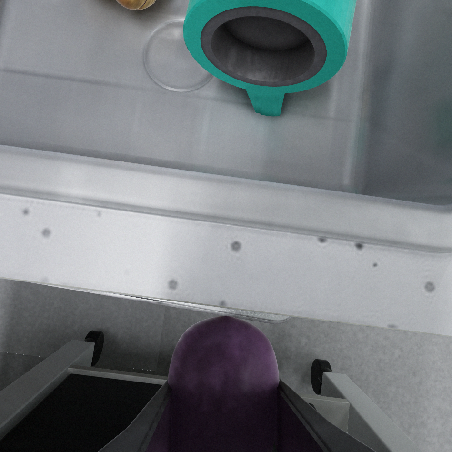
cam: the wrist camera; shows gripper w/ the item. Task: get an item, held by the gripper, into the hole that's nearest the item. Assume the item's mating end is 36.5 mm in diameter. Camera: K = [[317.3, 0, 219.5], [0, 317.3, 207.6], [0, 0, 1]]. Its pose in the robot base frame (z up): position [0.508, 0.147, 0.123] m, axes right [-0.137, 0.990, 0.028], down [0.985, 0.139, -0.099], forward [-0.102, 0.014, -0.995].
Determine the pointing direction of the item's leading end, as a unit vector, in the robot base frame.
[-0.99, -0.09, -0.05]
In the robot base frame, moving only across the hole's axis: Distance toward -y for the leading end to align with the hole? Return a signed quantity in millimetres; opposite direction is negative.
+6.5
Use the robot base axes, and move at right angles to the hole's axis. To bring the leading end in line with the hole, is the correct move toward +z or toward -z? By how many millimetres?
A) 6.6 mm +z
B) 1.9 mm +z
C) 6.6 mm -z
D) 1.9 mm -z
B
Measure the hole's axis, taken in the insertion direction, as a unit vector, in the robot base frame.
[-1.00, 0.07, 0.00]
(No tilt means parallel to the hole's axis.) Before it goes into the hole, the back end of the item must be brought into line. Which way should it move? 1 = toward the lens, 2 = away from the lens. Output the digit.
2
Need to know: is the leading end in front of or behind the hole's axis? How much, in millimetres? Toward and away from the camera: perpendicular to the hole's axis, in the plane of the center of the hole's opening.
behind, 2.3 mm
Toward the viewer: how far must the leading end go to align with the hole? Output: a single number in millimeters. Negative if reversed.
+2.3
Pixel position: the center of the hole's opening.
(261, 53)
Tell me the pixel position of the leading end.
(226, 315)
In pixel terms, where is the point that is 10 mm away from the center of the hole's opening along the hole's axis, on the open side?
(256, 78)
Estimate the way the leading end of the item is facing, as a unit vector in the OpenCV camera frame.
[0.05, -0.99, 0.14]
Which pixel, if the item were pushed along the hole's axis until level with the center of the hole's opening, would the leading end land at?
(277, 60)
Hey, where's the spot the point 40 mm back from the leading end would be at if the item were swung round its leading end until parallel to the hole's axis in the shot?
(202, 433)
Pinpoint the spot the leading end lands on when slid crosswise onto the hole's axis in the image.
(208, 312)
